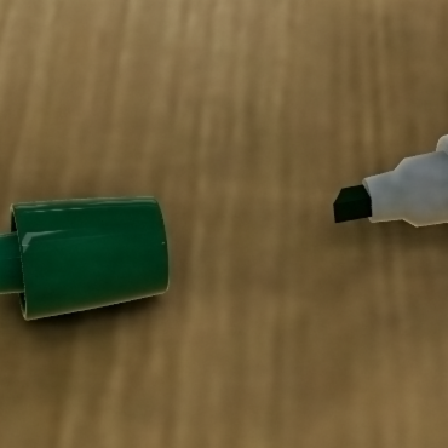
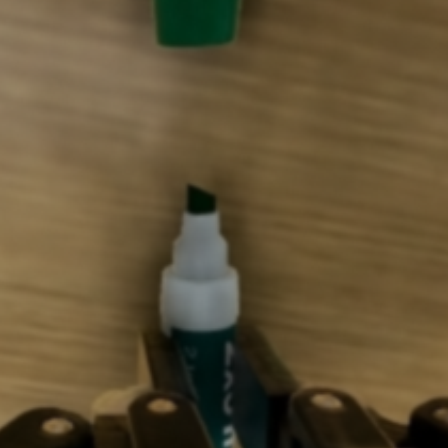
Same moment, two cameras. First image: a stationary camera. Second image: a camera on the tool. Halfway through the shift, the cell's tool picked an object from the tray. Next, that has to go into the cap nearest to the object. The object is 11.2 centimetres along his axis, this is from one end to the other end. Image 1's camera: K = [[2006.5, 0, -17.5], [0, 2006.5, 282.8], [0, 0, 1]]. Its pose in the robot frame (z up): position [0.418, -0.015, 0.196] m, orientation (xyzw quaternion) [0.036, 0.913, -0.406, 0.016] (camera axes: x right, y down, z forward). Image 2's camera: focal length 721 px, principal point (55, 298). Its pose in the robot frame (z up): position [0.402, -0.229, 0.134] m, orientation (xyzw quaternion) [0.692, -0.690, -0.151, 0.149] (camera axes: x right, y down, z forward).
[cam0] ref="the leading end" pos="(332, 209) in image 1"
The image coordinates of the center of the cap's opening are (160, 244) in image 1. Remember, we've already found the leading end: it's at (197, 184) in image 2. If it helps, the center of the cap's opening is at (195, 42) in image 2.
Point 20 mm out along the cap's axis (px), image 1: (283, 229)
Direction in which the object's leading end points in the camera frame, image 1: [-0.98, 0.18, 0.03]
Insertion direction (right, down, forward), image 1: [-0.99, 0.12, -0.05]
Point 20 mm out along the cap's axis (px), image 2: (194, 143)
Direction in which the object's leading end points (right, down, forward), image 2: [-0.05, -0.94, -0.33]
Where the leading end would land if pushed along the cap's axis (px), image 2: (199, 43)
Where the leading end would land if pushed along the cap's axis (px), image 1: (160, 231)

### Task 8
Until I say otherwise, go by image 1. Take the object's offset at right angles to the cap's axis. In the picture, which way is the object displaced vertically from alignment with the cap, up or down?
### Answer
Up

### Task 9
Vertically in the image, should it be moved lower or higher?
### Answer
Lower

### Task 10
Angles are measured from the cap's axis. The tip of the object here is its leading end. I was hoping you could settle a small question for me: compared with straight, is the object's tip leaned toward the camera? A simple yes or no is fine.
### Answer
No

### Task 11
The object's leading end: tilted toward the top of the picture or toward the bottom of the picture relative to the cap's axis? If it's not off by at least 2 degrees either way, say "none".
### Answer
Down

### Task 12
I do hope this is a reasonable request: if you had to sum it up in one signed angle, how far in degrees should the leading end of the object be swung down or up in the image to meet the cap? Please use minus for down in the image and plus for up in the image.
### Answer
+3°

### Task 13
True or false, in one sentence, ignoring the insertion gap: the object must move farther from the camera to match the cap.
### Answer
True, it must move farther from the camera.

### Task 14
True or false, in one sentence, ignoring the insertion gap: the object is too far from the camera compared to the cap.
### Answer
False, it is not too far from the camera.

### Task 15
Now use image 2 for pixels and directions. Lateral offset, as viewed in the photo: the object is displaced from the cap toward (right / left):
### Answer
Right
